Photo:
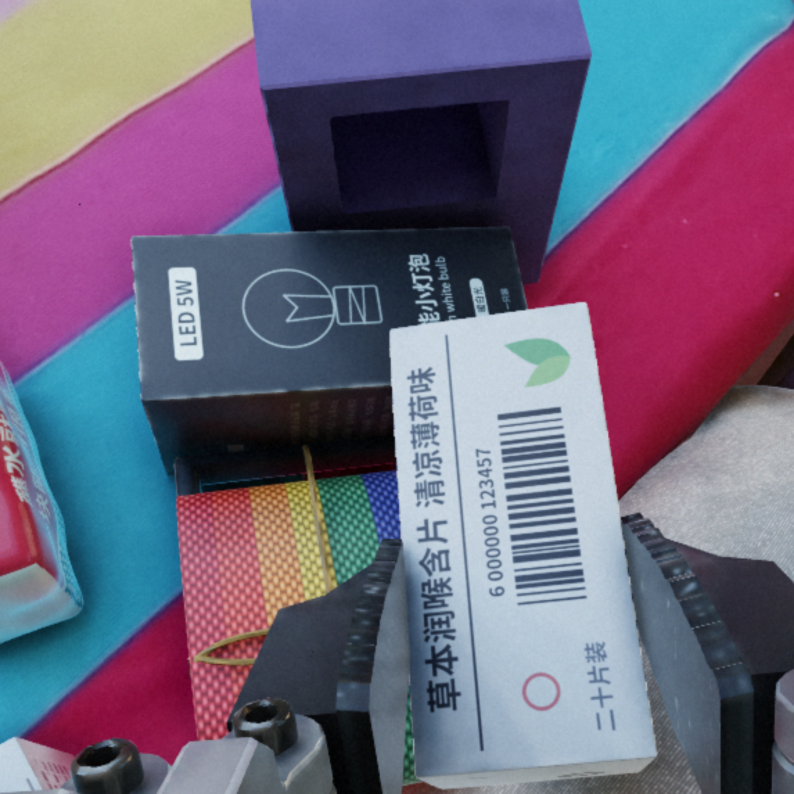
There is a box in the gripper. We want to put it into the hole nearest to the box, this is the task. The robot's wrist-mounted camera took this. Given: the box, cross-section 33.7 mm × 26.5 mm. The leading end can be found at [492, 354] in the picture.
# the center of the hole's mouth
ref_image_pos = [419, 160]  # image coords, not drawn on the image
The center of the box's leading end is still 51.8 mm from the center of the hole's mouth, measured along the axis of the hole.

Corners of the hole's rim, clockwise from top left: [328, 116], [510, 98], [497, 198], [341, 214]
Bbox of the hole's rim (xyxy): [328, 98, 510, 214]
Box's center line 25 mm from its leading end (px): [505, 481]
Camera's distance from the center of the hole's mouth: 19.2 cm
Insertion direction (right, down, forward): [-0.15, -0.94, 0.30]
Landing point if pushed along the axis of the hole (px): [448, 126]
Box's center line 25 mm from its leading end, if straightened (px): [516, 482]
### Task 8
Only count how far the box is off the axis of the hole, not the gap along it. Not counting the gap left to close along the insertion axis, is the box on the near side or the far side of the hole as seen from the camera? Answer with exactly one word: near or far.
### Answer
near
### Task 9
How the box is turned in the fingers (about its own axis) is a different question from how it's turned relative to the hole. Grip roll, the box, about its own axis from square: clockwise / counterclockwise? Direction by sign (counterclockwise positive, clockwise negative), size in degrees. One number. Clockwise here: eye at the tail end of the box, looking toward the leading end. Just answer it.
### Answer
3
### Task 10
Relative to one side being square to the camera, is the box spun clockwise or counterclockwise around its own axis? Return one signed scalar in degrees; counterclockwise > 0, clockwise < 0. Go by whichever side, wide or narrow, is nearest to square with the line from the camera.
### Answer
1
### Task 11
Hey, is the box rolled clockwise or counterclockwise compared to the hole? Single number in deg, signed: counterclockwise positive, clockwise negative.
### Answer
9
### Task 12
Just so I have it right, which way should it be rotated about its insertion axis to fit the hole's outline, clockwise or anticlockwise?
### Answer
Clockwise
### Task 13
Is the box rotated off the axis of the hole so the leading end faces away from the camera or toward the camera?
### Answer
Away
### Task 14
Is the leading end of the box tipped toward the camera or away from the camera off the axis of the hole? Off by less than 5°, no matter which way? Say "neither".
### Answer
neither
